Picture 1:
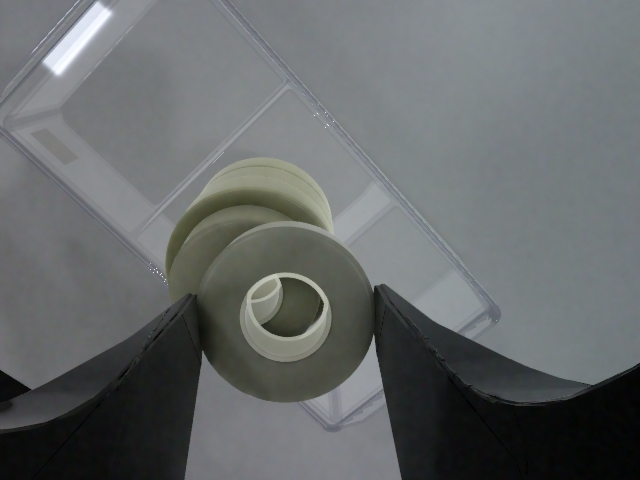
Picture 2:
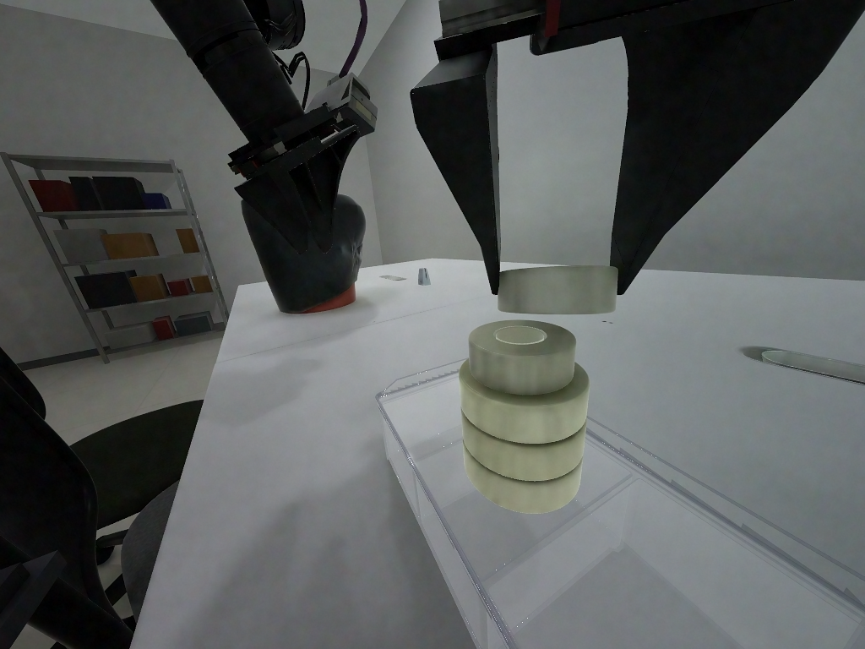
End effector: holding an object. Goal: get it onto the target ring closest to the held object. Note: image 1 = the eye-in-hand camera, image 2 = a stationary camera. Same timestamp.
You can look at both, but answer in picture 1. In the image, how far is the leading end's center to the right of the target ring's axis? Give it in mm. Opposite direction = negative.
13.2
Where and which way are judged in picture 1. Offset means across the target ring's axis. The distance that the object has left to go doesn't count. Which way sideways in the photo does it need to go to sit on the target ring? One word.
left
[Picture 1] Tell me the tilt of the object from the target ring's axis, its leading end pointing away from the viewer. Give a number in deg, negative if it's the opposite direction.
12
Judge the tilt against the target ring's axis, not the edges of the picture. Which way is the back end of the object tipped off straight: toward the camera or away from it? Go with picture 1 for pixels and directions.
The back end is tipped toward the camera.
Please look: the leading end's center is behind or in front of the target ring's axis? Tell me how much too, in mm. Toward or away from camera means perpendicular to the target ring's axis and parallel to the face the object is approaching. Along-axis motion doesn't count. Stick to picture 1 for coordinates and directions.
4.7 mm in front
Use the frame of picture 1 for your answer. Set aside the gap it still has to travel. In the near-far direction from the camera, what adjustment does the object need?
Move it farther from the camera.
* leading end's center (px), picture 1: [287, 301]
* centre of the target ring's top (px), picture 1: [244, 293]
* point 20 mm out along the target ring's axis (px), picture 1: [236, 324]
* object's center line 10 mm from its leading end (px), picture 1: [286, 310]
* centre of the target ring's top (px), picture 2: [519, 334]
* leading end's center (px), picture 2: [552, 311]
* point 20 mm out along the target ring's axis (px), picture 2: [520, 291]
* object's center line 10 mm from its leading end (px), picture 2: [552, 288]
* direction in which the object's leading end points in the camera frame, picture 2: [0.01, 0.99, 0.11]
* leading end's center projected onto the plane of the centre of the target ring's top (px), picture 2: [550, 333]
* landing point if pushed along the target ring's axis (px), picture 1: [288, 286]
